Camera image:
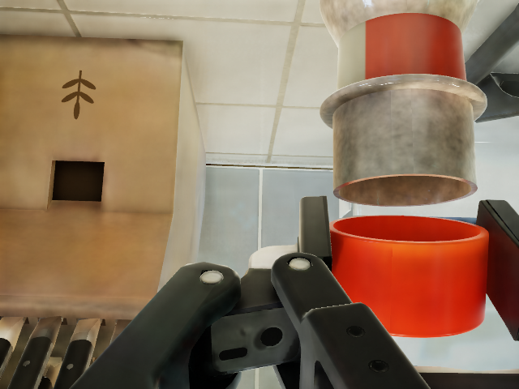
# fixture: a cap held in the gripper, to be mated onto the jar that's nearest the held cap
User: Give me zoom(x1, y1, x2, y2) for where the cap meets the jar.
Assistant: zoom(259, 120, 519, 380)
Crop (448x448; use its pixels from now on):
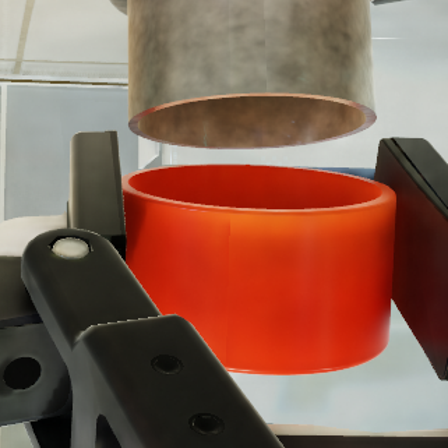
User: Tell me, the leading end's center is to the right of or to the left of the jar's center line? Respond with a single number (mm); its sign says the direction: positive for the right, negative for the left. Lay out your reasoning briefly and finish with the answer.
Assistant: Leading end at (251, 184), jar at (249, 124)
Gap along the axis ≈ 9.0 mm
Pushed straight on, it lands at (249, 128)
Its miss has a component of 0.4 px to the right
Scale that way ≈ 6.53 px/mm
Offset = 0.4 / 6.53 = 0.1 mm
Final answer: +0.1
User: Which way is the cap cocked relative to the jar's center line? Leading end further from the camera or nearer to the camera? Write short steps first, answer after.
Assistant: If it were straight, the cap would be seen about 80° from end-on
It's seen about 100° from end-on
Its back end leans 100 - 80 = 20° further from the camera, so its leading end points nearer to the camera
Final answer: nearer
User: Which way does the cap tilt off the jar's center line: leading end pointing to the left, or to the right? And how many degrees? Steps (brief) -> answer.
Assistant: Leading end at (251, 184)
20 mm back along its center line: (247, 308)
If it were straight, that would be at (255, 313)
The difference has a component of 7.9 px to the left
At about 6.6 px/mm, that's 7.9 / 6.6 = 1.2 mm
Its back end leans asin(1.2 / 20) = 3° that way, so its leading end points to the right
Final answer: right, 3°
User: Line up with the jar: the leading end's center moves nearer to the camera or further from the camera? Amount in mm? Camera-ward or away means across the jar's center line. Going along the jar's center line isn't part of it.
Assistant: nearer, 3.0 mm
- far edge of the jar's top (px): (250, 149)
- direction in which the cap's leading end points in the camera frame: [0.00, -0.99, -0.12]
